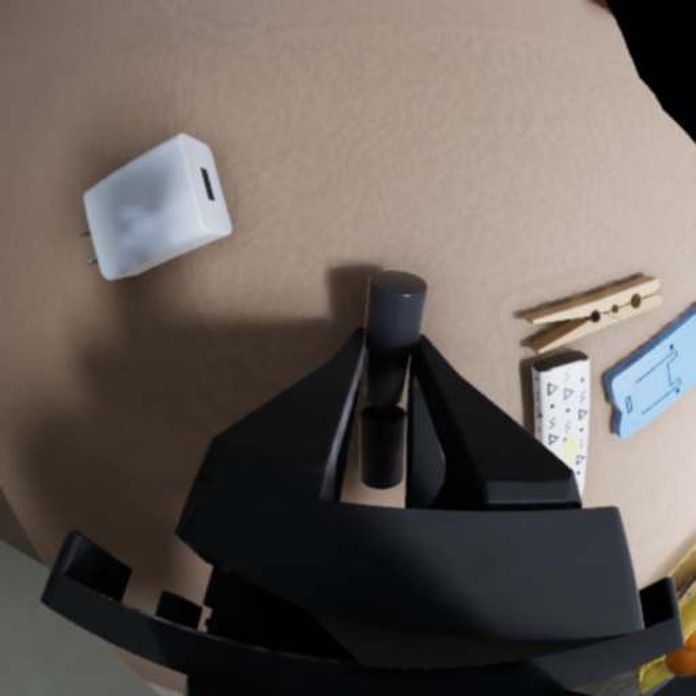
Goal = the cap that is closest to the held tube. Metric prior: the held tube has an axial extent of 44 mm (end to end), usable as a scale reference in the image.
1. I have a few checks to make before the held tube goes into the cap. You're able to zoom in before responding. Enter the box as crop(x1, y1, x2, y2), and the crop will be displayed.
crop(250, 280, 470, 500)
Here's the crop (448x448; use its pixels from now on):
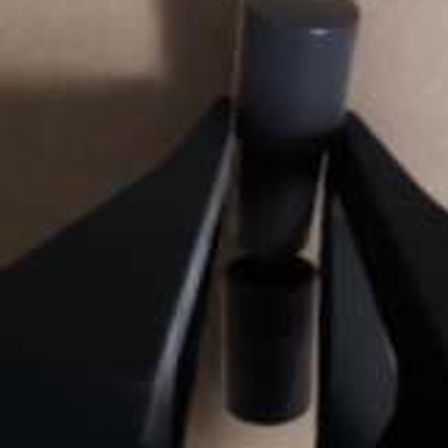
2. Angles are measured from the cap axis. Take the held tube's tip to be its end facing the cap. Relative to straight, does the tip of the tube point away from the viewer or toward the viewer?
away
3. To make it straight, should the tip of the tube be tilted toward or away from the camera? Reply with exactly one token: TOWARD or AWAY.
TOWARD
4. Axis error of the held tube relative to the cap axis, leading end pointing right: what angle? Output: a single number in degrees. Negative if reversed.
-6.0
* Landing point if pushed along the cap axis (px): (270, 270)
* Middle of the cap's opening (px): (269, 270)
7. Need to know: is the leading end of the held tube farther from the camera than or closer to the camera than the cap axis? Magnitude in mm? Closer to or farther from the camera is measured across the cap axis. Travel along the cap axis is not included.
0 mm
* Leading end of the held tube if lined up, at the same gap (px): (269, 233)
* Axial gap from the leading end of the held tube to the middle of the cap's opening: 7 mm
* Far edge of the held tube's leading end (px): (272, 209)
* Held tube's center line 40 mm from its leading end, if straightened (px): (270, 3)
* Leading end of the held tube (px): (271, 233)
